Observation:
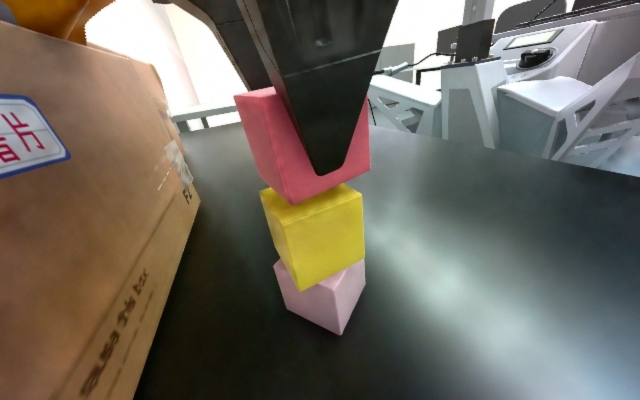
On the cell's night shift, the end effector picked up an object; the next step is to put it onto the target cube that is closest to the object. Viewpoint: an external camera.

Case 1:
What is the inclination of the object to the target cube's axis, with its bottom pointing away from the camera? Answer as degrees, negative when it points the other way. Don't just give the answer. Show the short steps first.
If it were straight, the object would be seen about 68° from end-on
It's seen about 65° from end-on
Its upper end leans 68 - 65 = 3° nearer to the camera, so its bottom points further from the camera
So: 3
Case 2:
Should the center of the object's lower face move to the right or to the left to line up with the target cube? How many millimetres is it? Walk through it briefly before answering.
Bottom at (311, 174), target cube at (306, 191)
Gap along the axis ≈ 6.3 mm
Pushed straight on, it lands at (313, 187)
Its miss has a component of 8.2 px to the right
Scale that way ≈ 2.27 px/mm
Offset = 8.2 / 2.27 = 3.6 mm
So: 3.6 mm left
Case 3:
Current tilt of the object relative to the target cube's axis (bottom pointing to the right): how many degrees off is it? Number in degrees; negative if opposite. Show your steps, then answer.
Bottom at (311, 174)
10 mm back along its center line: (307, 152)
If it were straight, that would be at (307, 152)
The difference has a component of 0.6 px to the left
At about 2.44 px/mm, that's 0.6 / 2.44 = 0.2 mm
Its upper end leans asin(0.2 / 10) = 1° that way, so its bottom points to the right
So: 1
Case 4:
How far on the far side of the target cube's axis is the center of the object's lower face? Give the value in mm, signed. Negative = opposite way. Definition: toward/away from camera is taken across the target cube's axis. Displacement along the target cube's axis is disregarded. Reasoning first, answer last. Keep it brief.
Bottom at (311, 174), target cube at (306, 191)
Gap along the axis ≈ 6.3 mm
Pushed straight on, it lands at (313, 187)
Its miss has a component of 2.6 px further from the camera
Scale that way ≈ 0.98 px/mm
Offset = 2.6 / 0.98 = 2.7 mm
So: 2.7
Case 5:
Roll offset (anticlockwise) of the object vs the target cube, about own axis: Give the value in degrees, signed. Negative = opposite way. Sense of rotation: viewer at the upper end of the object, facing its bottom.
4
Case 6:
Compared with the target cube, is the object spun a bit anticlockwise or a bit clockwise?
anticlockwise
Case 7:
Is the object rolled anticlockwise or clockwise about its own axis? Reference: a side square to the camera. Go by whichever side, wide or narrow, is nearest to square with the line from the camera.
anticlockwise
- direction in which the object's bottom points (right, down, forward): [0.15, 0.84, 0.53]
